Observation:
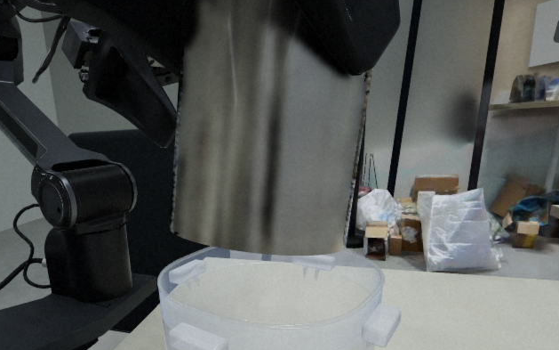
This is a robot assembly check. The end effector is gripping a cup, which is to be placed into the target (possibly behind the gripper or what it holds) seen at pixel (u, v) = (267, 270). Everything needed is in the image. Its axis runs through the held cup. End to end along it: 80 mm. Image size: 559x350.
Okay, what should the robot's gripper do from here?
Tilt the cup's top 7 deg to the left and 6 deg nearer to the camera, pivoting on its leading end. Move the cup 4.5 mm to the right and 12.9 mm nearer to the camera. Then guide it straight in.
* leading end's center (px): (254, 232)
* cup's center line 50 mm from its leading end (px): (268, 103)
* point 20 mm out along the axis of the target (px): (266, 218)
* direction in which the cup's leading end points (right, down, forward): [-0.08, 0.98, 0.19]
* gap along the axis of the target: 10.9 mm
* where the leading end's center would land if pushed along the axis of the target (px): (255, 258)
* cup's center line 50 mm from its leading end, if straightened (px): (252, 102)
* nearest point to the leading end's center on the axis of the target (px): (266, 242)
